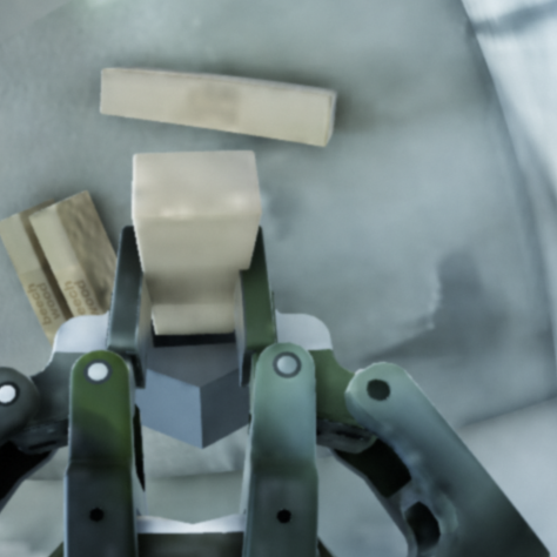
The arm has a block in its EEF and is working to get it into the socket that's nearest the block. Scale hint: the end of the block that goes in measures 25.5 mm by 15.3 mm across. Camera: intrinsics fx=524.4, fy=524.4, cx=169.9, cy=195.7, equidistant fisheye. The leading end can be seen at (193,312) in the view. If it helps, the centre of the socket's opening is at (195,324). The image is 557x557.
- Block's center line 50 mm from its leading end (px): (189,242)
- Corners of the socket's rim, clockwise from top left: (149,307), (238,301), (245,341), (147,347)
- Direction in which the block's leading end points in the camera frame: [0.06, 0.53, 0.85]
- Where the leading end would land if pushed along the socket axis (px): (194,325)
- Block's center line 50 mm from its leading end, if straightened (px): (185,169)
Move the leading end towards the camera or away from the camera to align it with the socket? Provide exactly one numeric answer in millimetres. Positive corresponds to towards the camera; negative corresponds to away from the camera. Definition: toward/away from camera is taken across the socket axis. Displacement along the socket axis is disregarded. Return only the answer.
0
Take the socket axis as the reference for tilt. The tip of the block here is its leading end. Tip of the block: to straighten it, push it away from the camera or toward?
Toward
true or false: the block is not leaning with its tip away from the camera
false
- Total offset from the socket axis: 0 mm
